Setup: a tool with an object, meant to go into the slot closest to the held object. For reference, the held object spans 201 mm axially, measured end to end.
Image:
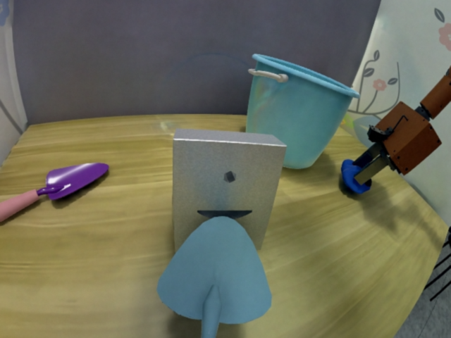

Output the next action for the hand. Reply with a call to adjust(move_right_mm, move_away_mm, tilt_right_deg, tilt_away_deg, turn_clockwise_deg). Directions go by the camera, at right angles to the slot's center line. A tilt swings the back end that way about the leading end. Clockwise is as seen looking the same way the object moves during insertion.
adjust(0.4, 0.1, 16, -8, 0)
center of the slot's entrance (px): (224, 215)
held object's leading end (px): (224, 216)
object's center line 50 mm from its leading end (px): (218, 268)
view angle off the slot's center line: 38°
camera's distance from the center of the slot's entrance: 18.2 cm
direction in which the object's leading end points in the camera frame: [0.09, -0.57, 0.82]
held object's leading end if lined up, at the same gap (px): (225, 216)
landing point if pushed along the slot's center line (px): (224, 215)
